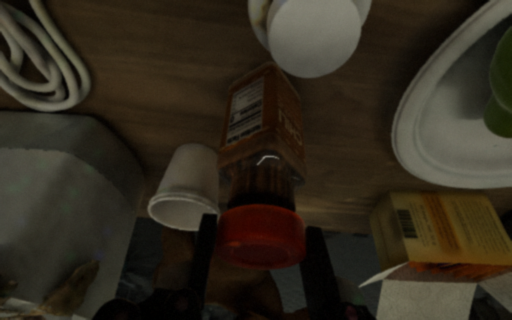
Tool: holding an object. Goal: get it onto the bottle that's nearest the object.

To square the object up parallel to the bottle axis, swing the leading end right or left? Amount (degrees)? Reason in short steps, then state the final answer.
Leading end at [261, 225]
10 mm back along its center line: [260, 244]
If it were straight, that would be at [260, 245]
The difference has a component of 0.0 px right
At about 2.04 px/mm, that's 0.0 / 2.04 = 0.0 mm
Its back end leans asin(0.0 / 10) = 0° that way
=> 0 degrees
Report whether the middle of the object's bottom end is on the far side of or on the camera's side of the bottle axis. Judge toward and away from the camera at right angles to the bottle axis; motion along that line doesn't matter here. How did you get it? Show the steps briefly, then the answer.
Leading end at [261, 225], bottle at [261, 209]
Gap along the axis ≈ 10.3 mm
Pushed straight on, it lands at [261, 208]
Its miss has a component of 1.6 px towards the camera
Scale that way ≈ 0.9 px/mm
Offset = 1.6 / 0.9 = 1.8 mm
=> camera's side
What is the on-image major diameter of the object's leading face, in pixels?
87 px
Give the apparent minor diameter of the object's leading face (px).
39 px
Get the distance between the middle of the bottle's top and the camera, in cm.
14.8 cm
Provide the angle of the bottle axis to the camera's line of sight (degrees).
62 degrees
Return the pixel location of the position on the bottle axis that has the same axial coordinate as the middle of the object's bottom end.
[260, 227]
